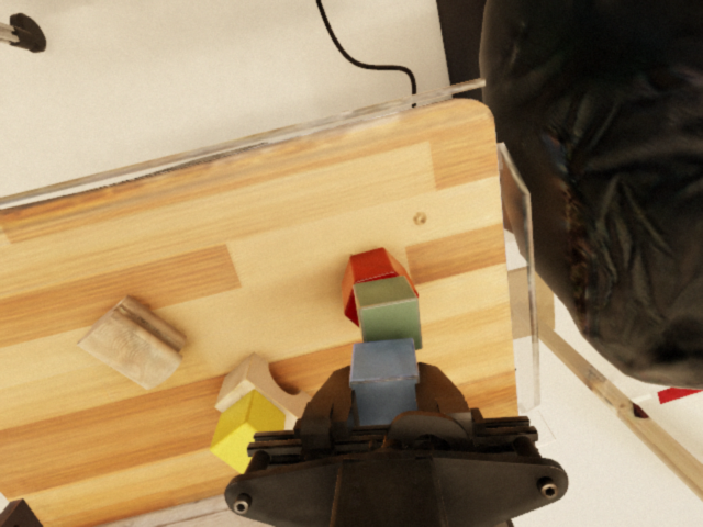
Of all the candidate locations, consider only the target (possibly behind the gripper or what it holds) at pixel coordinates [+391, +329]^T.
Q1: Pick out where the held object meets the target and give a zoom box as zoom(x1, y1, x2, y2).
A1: zoom(250, 260, 470, 480)
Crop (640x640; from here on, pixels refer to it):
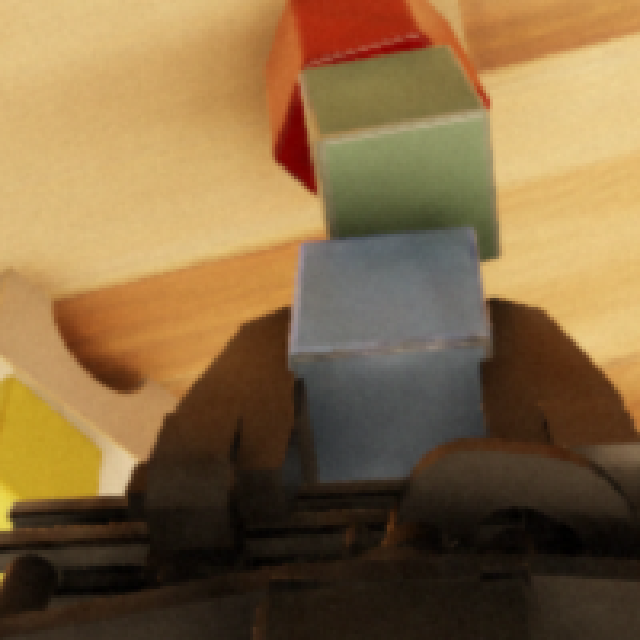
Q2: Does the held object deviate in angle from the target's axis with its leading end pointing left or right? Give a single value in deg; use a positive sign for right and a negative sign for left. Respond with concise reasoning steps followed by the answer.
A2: Leading end at [392, 303]
20 mm back along its center line: [403, 384]
If it were straight, that would be at [415, 382]
The difference has a component of 12.2 px left
At about 6.54 px/mm, that's 12.2 / 6.54 = 1.9 mm
Its back end leans asin(1.9 / 20) = 5° that way, so its leading end points right
Answer: 5
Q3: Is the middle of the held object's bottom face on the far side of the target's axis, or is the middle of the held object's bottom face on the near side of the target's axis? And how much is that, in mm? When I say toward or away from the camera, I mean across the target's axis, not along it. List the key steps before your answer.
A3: Leading end at [392, 303], target at [411, 202]
Gap along the axis ≈ 2.8 mm
Pushed straight on, it lands at [389, 294]
Its miss has a component of 80.0 px to the far side
Scale that way ≈ 5.0 px/mm
Offset = 80.0 / 5.0 = 16.0 mm
Answer: 16.0 mm to the far side
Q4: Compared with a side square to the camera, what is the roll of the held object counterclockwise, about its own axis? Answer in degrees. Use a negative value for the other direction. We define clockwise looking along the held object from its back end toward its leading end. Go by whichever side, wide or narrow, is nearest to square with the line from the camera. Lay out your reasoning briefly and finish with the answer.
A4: Across its leading end, its midline runs from [307, 311] to [478, 295]
Square to the camera, that would run from [307, 314] to [477, 293]
So it's rolled about 2° clockwise
Answer: -2
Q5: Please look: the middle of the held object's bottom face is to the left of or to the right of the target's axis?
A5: left
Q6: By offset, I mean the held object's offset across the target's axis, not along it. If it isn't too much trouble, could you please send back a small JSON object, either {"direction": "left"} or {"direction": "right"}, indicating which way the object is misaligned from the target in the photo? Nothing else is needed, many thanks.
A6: {"direction": "left"}
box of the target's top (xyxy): [314, 109, 502, 291]
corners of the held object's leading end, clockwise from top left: [297, 239], [473, 221], [482, 365], [316, 380]
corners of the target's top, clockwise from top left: [314, 137], [491, 109], [502, 263], [335, 291]
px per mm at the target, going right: 6.0
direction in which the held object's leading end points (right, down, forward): [0.00, -0.36, 0.93]
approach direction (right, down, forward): [-0.09, -0.35, 0.93]
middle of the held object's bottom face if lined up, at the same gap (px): [414, 211]
